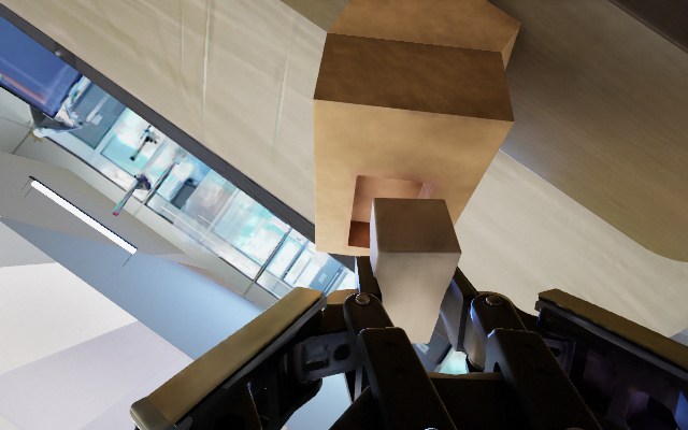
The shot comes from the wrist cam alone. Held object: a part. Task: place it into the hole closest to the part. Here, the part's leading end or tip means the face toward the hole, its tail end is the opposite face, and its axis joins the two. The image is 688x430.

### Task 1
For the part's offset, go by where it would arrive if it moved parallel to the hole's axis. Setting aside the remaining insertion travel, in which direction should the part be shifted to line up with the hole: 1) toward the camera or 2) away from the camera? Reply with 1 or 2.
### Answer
2
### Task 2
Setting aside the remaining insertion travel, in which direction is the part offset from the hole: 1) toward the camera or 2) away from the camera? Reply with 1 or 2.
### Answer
1
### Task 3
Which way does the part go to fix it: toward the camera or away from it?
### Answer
Away from the camera, 9.3 mm.
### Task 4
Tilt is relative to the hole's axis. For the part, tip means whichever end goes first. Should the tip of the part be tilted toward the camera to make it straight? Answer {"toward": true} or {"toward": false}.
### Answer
{"toward": true}
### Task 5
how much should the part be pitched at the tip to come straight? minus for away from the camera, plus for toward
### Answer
+14.6°
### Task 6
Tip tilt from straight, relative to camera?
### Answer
14.6° away from the camera.
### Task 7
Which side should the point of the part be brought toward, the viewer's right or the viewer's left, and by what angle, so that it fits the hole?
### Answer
The viewer's right, 7.5°
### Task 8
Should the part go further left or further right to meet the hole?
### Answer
left
